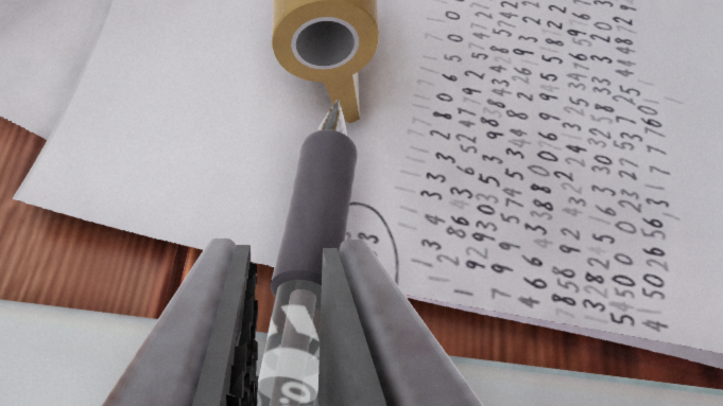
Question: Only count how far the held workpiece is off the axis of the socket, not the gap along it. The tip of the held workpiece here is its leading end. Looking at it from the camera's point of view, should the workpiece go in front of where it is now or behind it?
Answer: front

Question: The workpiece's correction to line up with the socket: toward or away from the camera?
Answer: Toward

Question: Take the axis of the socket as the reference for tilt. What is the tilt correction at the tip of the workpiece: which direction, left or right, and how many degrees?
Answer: Left, 7°

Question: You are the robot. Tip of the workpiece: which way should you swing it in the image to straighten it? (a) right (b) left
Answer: b

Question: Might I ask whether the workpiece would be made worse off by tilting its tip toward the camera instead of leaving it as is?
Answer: No

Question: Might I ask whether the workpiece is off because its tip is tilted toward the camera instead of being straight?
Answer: No

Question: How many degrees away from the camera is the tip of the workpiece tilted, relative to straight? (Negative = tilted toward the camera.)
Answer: 12°

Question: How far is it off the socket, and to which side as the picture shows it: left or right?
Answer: 3 mm to the right

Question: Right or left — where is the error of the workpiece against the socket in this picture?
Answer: Right
